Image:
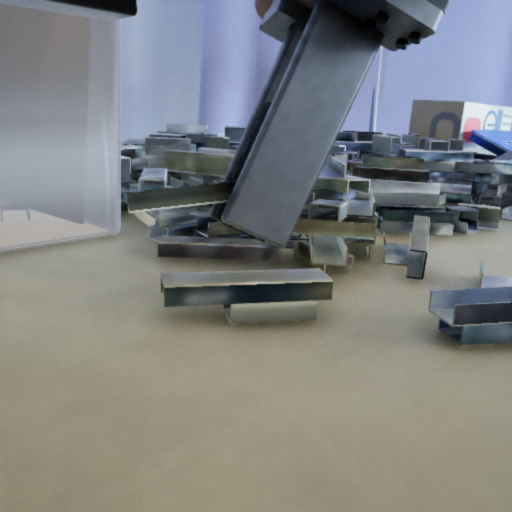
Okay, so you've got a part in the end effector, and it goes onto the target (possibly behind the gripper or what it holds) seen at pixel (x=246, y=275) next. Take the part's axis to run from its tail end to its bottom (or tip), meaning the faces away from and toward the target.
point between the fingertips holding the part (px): [245, 229]
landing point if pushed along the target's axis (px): [206, 250]
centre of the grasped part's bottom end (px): [206, 203]
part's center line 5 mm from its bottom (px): [205, 188]
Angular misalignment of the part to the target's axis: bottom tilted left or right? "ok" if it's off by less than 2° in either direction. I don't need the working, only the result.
right
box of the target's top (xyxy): [159, 267, 334, 285]
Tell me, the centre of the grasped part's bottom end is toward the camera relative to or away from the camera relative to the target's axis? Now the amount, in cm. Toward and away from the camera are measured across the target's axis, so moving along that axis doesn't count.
away, 2.8 cm
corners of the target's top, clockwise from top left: [159, 271], [318, 267], [334, 279], [163, 285]
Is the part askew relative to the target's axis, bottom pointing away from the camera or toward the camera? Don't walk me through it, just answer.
toward
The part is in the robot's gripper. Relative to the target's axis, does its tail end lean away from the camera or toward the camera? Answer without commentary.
away
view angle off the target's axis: 73°
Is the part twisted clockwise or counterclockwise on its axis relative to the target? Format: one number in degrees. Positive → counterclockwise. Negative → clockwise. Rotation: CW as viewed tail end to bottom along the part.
1
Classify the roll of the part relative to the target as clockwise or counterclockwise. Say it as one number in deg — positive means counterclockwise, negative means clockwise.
1
